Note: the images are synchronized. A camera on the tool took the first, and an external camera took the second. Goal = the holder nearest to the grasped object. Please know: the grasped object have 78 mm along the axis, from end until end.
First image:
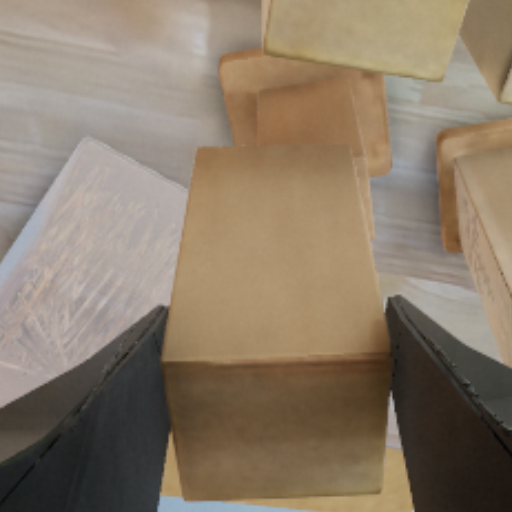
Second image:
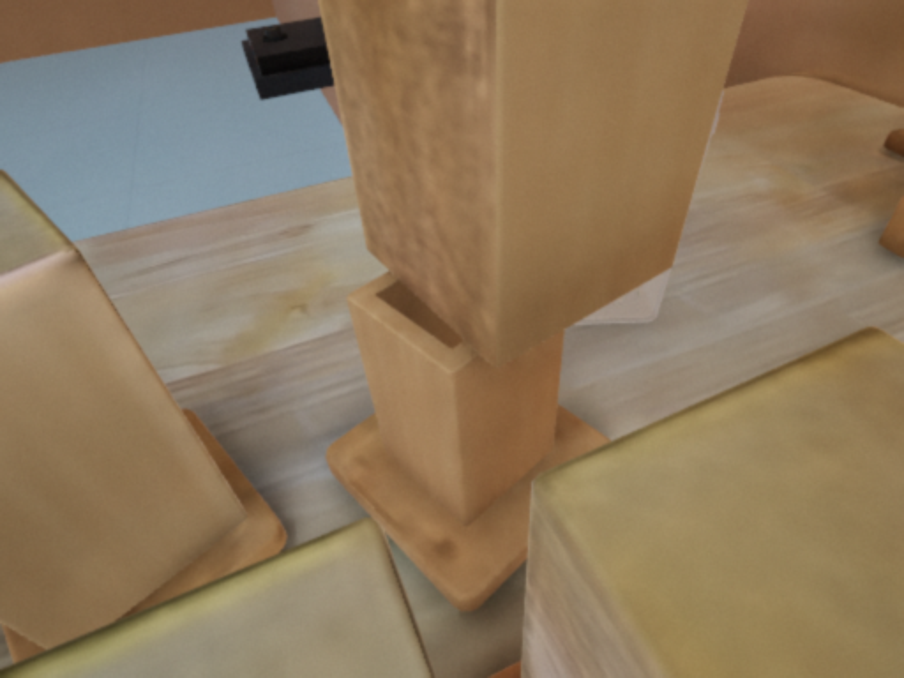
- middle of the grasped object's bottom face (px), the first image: (275, 209)
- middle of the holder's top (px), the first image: (318, 207)
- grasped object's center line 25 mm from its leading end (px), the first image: (277, 264)
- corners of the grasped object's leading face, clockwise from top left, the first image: (195, 146), (351, 141), (347, 264), (207, 269)
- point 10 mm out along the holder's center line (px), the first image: (320, 228)
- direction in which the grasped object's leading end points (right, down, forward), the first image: [-0.05, -0.52, 0.85]
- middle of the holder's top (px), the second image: (455, 290)
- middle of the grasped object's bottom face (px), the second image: (512, 257)
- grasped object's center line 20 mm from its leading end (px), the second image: (515, 161)
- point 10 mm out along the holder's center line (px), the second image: (452, 247)
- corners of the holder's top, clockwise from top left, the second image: (341, 295), (459, 228), (572, 286), (450, 375)
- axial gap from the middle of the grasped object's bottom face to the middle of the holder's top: 3.2 mm
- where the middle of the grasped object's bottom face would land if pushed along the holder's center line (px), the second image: (512, 270)
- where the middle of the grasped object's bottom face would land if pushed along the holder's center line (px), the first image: (275, 202)
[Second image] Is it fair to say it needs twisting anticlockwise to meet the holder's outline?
Yes
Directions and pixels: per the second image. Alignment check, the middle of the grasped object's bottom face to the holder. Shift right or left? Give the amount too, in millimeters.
11.2 mm left
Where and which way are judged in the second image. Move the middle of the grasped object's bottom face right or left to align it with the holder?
left
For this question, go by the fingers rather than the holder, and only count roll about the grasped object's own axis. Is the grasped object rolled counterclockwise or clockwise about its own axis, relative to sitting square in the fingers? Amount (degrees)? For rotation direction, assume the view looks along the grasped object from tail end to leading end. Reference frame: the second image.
1 deg clockwise
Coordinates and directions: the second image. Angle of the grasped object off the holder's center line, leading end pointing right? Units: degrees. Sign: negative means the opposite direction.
-1
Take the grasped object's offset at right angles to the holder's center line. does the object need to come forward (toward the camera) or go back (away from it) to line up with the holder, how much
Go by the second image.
forward, 5.6 mm
